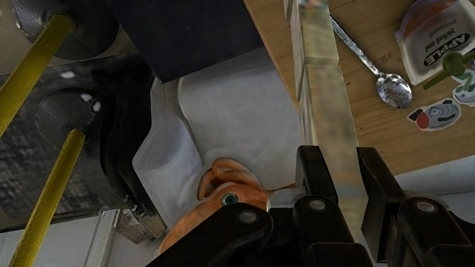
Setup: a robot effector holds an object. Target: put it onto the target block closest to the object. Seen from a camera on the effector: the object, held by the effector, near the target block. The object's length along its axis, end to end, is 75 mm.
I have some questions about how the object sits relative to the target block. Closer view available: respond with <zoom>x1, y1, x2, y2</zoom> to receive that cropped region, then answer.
<zoom>230, 20, 450, 240</zoom>
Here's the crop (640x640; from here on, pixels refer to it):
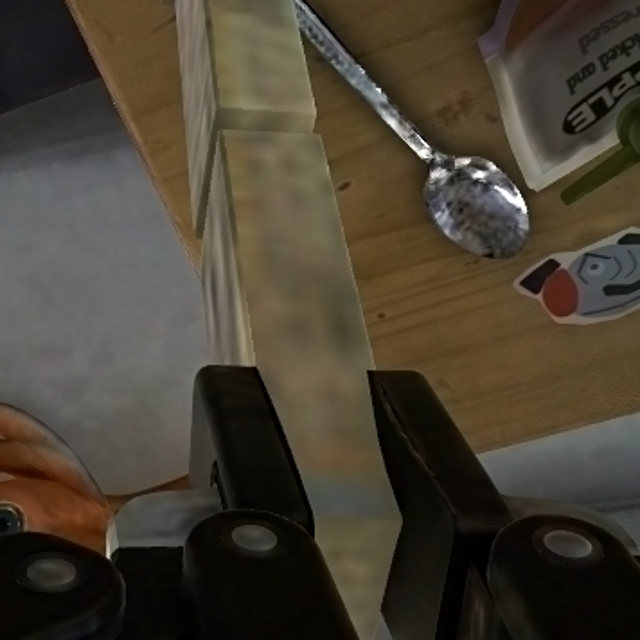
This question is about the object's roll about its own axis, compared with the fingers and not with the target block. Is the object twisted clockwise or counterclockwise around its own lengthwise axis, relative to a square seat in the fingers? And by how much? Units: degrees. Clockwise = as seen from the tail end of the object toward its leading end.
0°
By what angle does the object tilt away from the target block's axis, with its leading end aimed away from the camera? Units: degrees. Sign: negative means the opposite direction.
1
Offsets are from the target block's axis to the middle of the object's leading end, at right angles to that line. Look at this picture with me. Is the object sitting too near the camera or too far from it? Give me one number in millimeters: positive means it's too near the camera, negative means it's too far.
-1.7 mm
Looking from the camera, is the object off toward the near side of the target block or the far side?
Far side
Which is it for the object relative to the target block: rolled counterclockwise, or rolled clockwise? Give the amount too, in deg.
Counterclockwise, 1°
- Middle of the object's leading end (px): [257, 200]
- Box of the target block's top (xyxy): [192, 105, 318, 247]
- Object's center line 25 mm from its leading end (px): [274, 304]
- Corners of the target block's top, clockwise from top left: [215, 105], [318, 112], [288, 247], [192, 241]
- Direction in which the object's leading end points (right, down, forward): [0.04, -0.64, 0.76]
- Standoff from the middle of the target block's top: 3.2 mm
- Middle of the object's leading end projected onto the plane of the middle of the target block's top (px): [255, 188]
